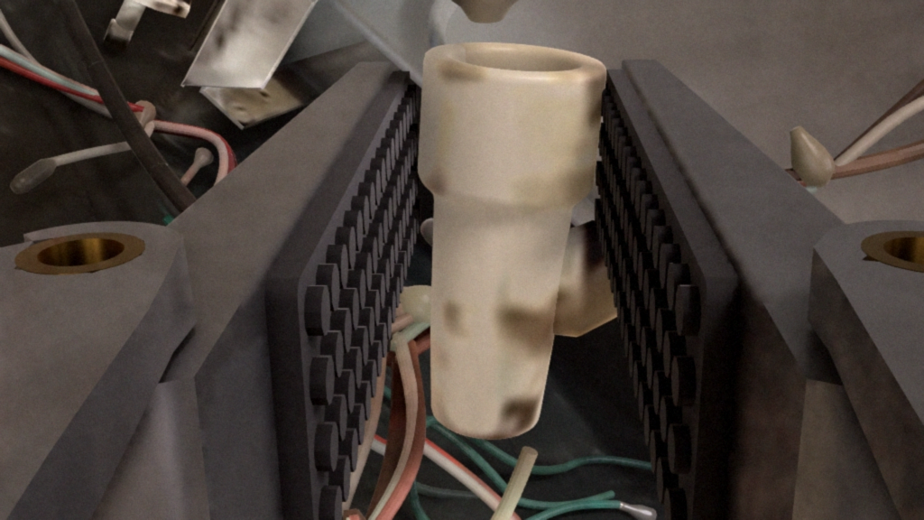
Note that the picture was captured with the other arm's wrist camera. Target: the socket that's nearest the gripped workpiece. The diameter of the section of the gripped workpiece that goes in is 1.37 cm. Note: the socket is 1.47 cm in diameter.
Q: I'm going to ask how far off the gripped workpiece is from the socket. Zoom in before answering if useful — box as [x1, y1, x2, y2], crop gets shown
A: [320, 0, 660, 340]
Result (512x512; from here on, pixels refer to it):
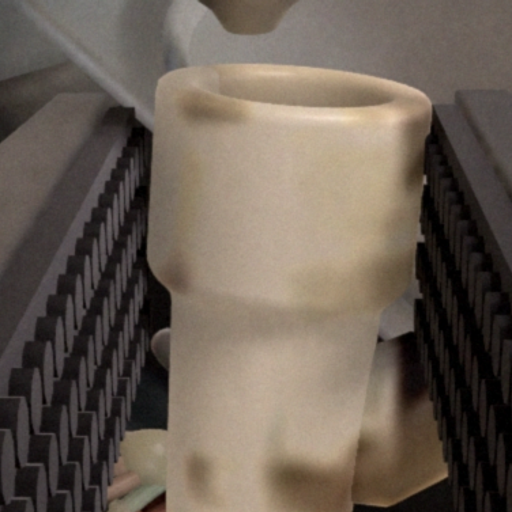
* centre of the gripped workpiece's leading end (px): (250, 29)
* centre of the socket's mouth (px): (294, 86)
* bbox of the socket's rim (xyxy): [196, 68, 393, 105]
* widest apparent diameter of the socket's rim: 197 px
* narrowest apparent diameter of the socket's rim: 34 px
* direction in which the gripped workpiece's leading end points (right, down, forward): [0.03, 0.87, 0.50]
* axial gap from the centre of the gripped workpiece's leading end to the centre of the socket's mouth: 4.6 mm
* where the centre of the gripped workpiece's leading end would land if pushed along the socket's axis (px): (245, 91)

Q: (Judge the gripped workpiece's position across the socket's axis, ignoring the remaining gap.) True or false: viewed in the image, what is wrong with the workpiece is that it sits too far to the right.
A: False

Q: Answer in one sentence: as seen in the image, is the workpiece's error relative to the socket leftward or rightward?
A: Its error is leftward.

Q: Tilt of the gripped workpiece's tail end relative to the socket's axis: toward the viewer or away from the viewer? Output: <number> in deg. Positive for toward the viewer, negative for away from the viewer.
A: 9.3

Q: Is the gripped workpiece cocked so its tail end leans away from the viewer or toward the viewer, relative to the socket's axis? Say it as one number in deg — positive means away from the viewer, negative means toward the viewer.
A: -9.3

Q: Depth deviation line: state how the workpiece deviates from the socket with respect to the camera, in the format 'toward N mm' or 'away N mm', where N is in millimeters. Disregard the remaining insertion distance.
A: toward 4.2 mm

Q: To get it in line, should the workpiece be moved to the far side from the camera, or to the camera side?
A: To the far side from the camera, 4.2 mm.

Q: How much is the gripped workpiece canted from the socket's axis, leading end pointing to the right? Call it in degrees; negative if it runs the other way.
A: 4.9

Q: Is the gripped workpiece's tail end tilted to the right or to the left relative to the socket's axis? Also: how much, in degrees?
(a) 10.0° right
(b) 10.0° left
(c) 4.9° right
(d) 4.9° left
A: d
